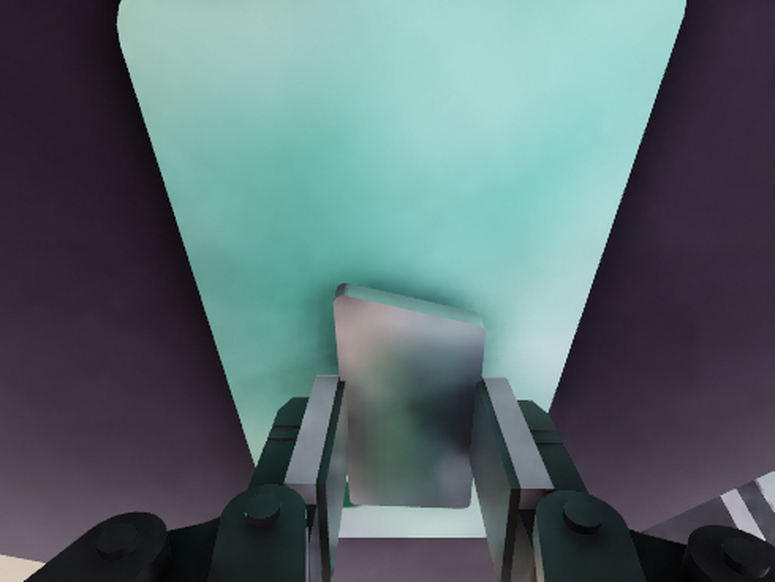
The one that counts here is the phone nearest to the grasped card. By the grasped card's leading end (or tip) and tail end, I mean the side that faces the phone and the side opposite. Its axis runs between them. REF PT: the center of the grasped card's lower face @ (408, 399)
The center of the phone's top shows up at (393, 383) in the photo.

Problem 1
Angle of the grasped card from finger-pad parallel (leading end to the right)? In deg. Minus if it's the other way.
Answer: -1
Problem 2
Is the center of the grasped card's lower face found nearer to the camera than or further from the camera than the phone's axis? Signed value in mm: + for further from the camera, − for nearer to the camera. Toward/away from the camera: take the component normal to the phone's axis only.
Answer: -3.9
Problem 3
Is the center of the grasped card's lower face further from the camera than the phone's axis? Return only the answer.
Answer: No
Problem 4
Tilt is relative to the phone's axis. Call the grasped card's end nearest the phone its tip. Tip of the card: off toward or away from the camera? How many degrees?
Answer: Away, 14°
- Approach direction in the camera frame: [-0.01, -0.67, 0.74]
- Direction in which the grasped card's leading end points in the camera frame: [0.03, -0.47, 0.88]
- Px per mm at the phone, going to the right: 4.1
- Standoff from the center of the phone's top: 8.0 mm
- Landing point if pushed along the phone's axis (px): (406, 372)
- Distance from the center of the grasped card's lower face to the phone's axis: 5.2 mm
